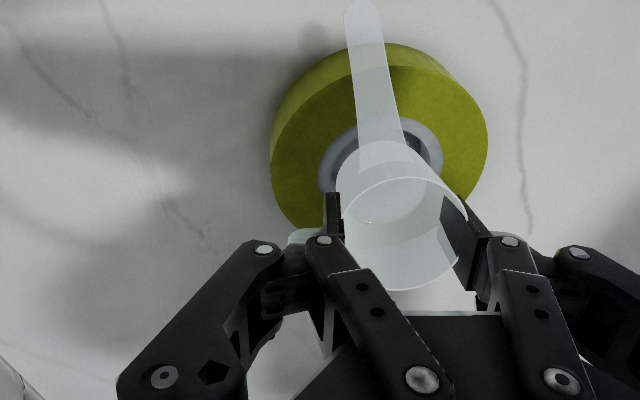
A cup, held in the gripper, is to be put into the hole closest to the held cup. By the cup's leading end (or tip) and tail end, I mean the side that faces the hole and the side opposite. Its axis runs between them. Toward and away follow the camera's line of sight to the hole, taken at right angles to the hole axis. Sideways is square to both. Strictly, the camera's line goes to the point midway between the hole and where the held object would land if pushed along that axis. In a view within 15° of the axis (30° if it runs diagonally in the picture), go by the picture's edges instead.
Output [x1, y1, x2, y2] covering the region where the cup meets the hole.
[260, 10, 540, 290]
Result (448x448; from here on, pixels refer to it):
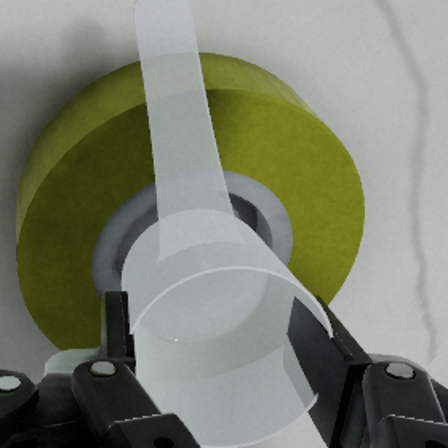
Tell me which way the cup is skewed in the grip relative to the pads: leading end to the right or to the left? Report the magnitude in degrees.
0°
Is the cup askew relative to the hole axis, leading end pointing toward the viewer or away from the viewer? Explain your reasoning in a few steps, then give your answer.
Leading end at (194, 279)
30 mm back along its center line: (213, 326)
If it were straight, that would be at (221, 349)
The difference has a component of 21.6 px toward the viewer
At about 2.81 px/mm, that's 21.6 / 2.81 = 7.7 mm
Its tail end leans asin(7.7 / 30) = 15° that way, so its leading end points away from the viewer
Final answer: Away
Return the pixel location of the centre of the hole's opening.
(192, 261)
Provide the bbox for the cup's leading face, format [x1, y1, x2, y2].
[121, 207, 268, 343]
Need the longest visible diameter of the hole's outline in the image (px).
165 px
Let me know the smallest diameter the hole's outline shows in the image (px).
128 px
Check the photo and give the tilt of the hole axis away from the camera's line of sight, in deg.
38°
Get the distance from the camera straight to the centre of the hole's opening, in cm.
19.5 cm
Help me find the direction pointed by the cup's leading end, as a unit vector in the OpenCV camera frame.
[-0.01, -0.43, 0.90]
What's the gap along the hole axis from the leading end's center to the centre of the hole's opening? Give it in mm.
7.9 mm
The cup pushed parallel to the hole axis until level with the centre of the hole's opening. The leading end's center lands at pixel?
(188, 263)
